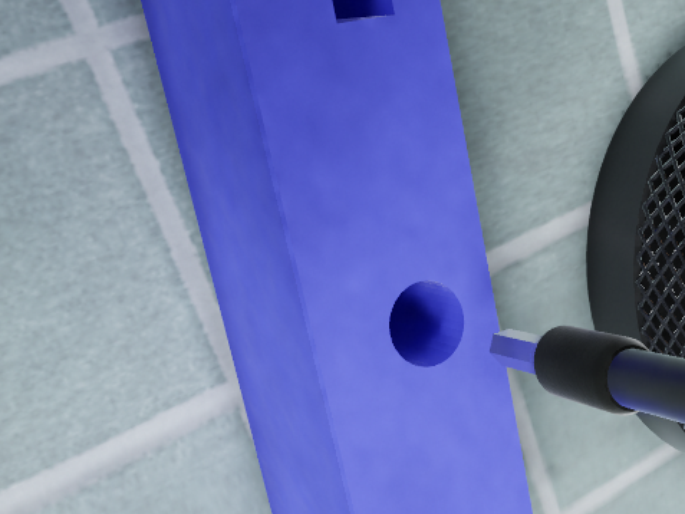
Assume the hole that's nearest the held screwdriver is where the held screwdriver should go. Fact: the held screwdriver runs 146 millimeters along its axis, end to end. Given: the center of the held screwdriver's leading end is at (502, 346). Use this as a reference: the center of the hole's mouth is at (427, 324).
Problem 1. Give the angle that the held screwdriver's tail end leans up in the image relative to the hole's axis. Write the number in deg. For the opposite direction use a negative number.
1

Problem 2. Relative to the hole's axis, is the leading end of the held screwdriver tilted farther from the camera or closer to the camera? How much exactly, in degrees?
Farther, 10°

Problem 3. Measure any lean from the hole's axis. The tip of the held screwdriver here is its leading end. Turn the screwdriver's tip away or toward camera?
toward

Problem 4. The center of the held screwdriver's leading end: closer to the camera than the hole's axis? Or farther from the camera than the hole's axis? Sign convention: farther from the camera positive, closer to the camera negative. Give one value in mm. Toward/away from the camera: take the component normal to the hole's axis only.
5.1

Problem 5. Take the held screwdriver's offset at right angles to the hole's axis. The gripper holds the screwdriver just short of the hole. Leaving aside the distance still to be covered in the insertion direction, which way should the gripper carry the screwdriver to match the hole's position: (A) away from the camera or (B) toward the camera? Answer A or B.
B

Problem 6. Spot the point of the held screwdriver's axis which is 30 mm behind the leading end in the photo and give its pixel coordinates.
(626, 373)

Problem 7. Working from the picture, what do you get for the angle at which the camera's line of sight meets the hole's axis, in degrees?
31°

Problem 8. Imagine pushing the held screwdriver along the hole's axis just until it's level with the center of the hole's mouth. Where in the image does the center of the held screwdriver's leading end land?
(461, 335)
